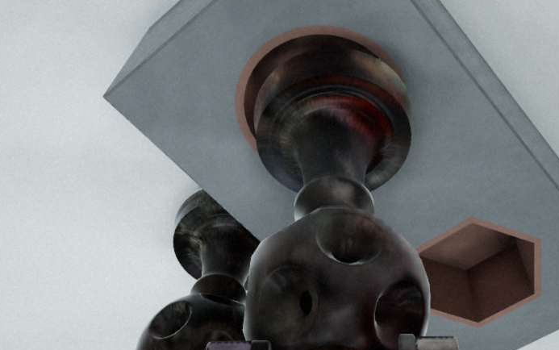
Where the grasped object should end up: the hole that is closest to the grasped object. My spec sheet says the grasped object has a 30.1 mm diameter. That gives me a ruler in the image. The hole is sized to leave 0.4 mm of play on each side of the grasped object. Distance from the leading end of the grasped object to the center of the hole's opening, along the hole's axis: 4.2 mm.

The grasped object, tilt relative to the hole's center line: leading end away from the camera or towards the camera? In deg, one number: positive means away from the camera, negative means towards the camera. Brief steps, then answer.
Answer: Leading end at (332, 114)
50 mm back along its center line: (339, 322)
If it were straight, that would be at (328, 294)
The difference has a component of 29.0 px away from the camera
At about 5.51 px/mm, that's 29.0 / 5.51 = 5.3 mm
Its tail end leans asin(5.3 / 50) = 6° that way, so its leading end points towards the camera
So: -6

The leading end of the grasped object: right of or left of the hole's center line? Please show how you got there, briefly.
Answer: Leading end at (332, 114), hole at (320, 107)
Gap along the axis ≈ 4.2 mm
Pushed straight in, it lands at (332, 104)
Its miss has a component of 11.9 px right
Scale that way ≈ 5.01 px/mm
Offset = 11.9 / 5.01 = 2.4 mm
So: Right

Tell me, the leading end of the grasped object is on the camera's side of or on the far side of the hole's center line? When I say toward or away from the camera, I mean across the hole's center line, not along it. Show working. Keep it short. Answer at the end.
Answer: Leading end at (332, 114), hole at (320, 107)
Gap along the axis ≈ 4.2 mm
Pushed straight in, it lands at (332, 104)
Its miss has a component of 3.5 px towards the camera
Scale that way ≈ 4.47 px/mm
Offset = 3.5 / 4.47 = 0.8 mm
So: Camera's side

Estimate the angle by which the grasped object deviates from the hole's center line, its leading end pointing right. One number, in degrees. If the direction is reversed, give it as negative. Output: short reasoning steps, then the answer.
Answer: Leading end at (332, 114)
50 mm back along its center line: (339, 322)
If it were straight, that would be at (328, 294)
The difference has a component of 12.3 px right
At about 7.56 px/mm, that's 12.3 / 7.56 = 1.6 mm
Its tail end leans asin(1.6 / 50) = 2° that way, so its leading end points left
So: -2
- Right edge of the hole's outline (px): (398, 110)
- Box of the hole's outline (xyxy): [243, 34, 398, 172]
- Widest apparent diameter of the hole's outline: 155 px
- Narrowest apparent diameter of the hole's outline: 137 px
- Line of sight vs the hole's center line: 27°
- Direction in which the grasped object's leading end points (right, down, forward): [0.02, -0.62, 0.79]
